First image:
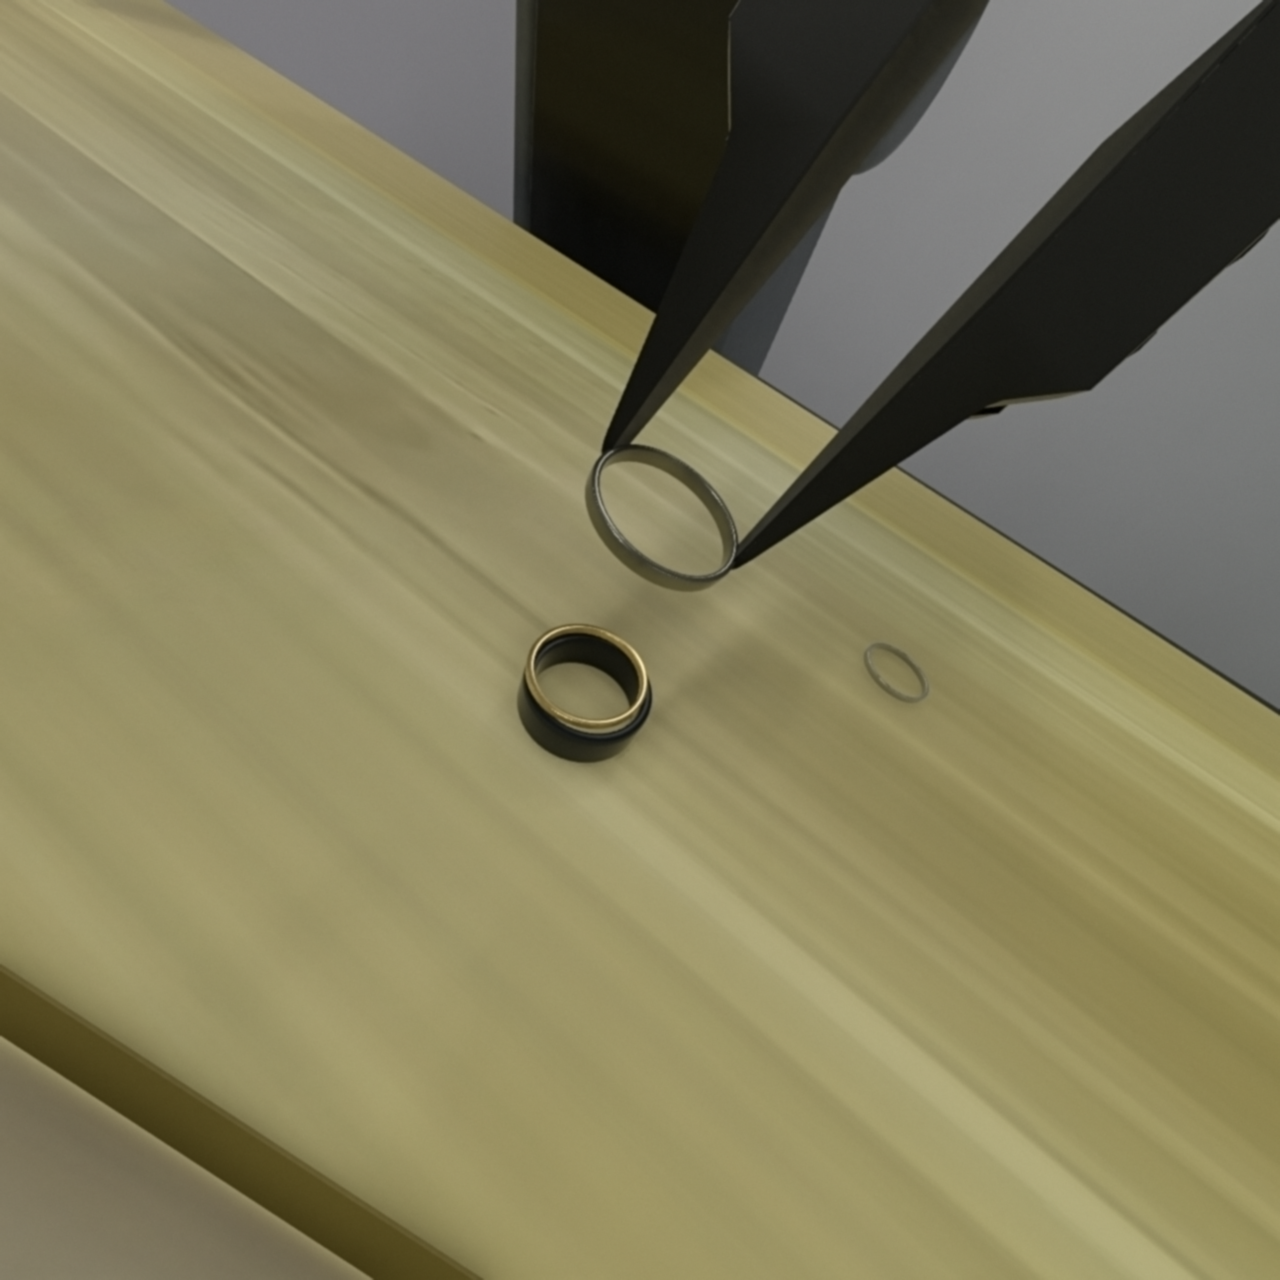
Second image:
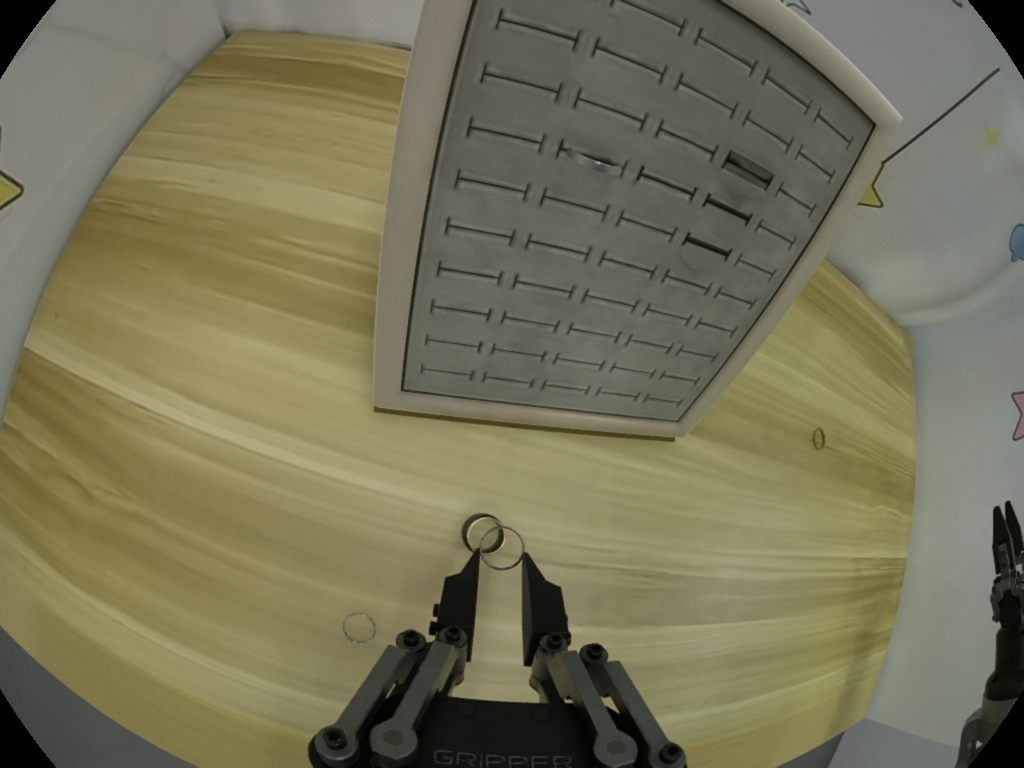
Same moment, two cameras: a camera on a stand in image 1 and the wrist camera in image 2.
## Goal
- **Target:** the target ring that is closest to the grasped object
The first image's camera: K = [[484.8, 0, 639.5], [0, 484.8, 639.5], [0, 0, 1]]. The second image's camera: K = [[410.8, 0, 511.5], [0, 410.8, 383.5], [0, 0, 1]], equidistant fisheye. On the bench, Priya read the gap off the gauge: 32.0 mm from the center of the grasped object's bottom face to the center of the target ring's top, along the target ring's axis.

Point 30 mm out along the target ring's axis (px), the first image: (652, 534)
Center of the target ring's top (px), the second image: (487, 536)
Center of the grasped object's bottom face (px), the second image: (502, 548)

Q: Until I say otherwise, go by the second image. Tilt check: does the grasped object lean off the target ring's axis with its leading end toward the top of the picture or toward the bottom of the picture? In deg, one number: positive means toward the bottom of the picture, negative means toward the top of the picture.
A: +5.6

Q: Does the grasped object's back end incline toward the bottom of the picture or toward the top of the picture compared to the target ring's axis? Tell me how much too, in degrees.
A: 5.6 degrees up
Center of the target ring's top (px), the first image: (589, 669)
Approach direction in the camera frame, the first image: [-0.34, 0.62, 0.71]

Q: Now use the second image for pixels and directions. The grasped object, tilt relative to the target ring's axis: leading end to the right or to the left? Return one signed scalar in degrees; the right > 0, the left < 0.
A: +12.0
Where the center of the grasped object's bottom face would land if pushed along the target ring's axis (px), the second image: (486, 537)
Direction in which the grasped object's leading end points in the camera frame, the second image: [-0.07, 0.30, 0.95]
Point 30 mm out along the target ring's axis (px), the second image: (501, 546)
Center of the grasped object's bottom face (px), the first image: (660, 521)
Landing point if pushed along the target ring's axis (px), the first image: (592, 669)

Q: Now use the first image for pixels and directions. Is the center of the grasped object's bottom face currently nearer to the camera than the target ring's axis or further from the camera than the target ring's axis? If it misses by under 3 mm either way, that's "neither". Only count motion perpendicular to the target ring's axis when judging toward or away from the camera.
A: neither
